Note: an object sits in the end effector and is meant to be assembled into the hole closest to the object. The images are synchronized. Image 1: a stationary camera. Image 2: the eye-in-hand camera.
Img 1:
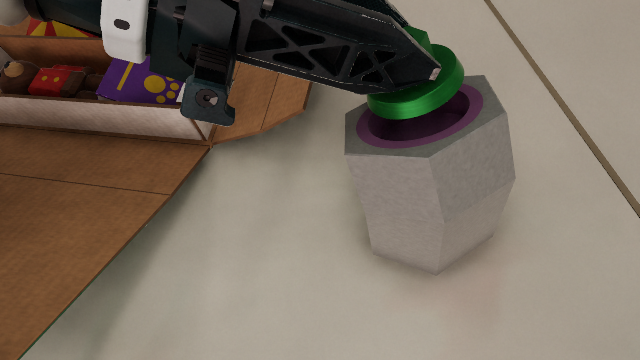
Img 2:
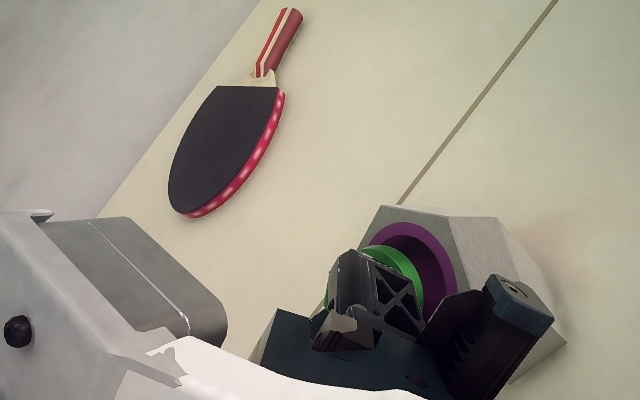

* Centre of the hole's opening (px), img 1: (417, 112)
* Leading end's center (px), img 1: (414, 85)
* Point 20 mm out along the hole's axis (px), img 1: (406, 69)
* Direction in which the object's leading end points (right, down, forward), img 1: [0.41, 0.64, 0.65]
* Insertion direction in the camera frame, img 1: [0.32, 0.79, 0.52]
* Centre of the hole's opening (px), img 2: (403, 287)
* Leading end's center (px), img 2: (378, 296)
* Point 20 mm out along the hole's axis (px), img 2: (367, 291)
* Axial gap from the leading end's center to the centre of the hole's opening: 9.7 mm
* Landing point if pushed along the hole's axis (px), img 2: (395, 294)
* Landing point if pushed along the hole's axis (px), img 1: (419, 105)
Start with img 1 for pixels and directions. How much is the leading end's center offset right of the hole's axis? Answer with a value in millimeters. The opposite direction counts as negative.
1.5
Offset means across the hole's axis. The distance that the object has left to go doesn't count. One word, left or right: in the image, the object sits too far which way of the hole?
right
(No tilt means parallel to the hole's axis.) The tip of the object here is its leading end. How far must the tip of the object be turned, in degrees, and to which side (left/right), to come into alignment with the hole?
5 degrees, left
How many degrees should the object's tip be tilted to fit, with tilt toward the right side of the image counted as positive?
-5°
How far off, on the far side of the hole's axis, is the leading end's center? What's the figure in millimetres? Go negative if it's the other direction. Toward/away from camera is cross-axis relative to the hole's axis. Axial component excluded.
5.5
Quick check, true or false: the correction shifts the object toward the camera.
True
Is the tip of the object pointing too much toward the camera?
No
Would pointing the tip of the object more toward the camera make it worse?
No
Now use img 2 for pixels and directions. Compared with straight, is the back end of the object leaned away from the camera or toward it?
Toward the camera
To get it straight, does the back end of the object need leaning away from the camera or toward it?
Away from the camera
